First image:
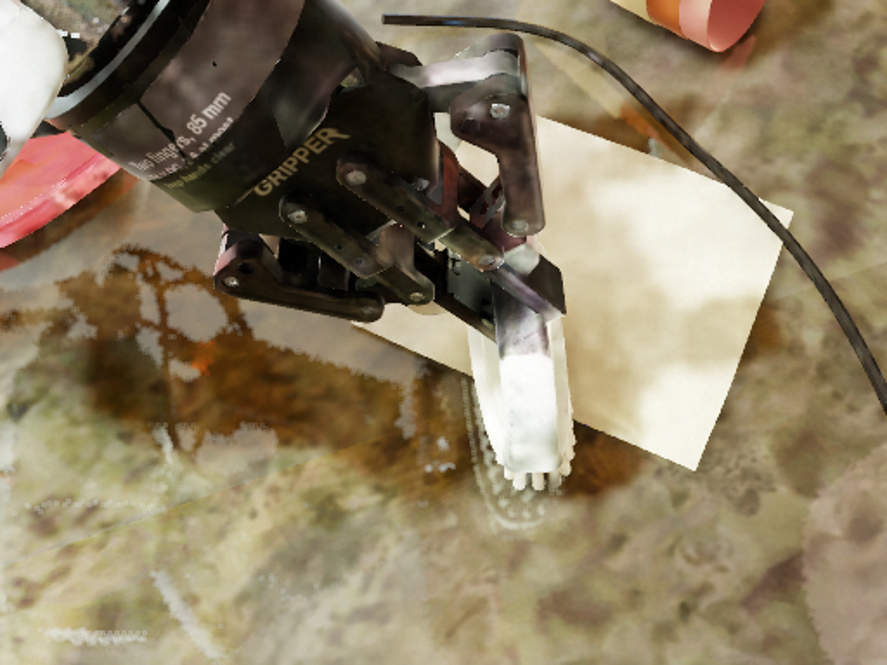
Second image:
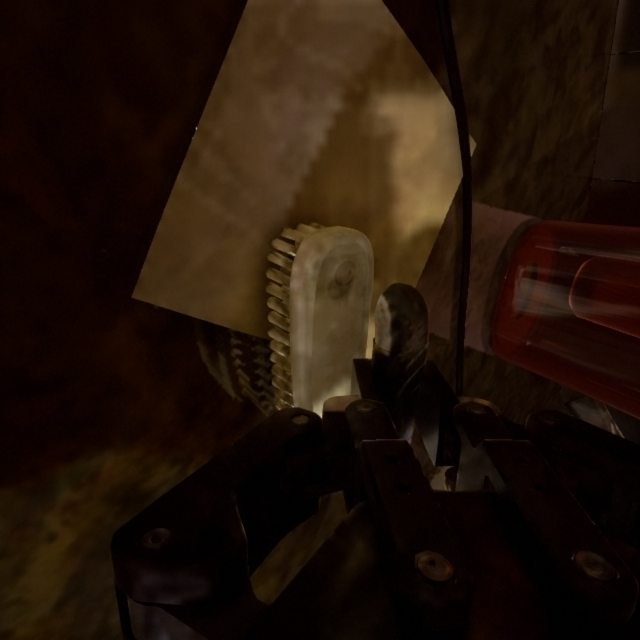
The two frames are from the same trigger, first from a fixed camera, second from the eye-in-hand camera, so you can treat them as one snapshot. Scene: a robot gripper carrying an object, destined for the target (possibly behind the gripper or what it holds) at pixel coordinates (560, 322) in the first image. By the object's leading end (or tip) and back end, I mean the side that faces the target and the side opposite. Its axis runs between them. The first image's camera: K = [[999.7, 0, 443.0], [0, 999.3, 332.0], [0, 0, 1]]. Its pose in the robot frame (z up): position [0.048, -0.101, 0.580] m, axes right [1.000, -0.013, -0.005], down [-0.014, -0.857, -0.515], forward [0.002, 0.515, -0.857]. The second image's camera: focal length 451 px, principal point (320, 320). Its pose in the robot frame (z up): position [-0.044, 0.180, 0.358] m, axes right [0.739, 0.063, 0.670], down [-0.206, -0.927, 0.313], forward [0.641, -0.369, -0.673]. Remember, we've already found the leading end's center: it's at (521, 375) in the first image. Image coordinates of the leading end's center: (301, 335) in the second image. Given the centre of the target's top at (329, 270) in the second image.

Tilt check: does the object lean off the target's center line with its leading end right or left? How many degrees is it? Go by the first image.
Right, 1°
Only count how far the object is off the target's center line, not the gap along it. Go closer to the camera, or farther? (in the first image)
Farther.
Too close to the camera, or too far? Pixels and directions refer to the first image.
Too close.
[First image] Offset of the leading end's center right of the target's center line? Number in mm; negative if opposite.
-13
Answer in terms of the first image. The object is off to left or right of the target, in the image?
Left
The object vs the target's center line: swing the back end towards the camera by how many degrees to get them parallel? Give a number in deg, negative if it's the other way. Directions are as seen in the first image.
0
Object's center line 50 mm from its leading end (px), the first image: (527, 310)
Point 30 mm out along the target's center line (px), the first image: (567, 284)
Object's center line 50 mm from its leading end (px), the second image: (383, 378)
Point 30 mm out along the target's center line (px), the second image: (378, 287)
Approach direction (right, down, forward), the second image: [-0.67, -0.31, 0.67]
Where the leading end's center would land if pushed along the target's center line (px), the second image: (296, 332)
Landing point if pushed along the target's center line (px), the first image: (521, 379)
